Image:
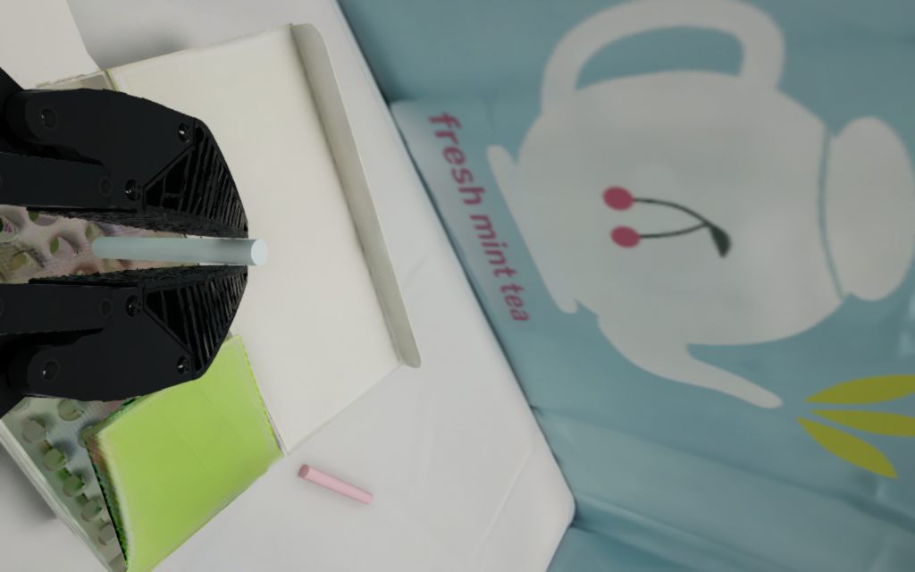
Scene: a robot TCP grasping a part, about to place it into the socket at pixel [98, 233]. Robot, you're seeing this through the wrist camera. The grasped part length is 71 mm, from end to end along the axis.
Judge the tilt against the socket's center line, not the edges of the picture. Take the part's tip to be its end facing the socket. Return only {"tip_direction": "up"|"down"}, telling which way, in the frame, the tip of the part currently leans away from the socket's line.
{"tip_direction": "down"}
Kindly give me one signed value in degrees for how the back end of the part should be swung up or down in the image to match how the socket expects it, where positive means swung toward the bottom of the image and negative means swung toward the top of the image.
+7°
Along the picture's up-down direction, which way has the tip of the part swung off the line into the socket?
Downward
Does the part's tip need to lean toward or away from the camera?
It needs to lean away from the camera.
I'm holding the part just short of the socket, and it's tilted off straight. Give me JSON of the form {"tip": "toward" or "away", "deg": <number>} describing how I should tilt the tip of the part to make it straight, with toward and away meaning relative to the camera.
{"tip": "away", "deg": 18}
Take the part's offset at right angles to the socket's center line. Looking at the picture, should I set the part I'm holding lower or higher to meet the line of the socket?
higher
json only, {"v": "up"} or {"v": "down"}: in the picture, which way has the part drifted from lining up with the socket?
{"v": "down"}
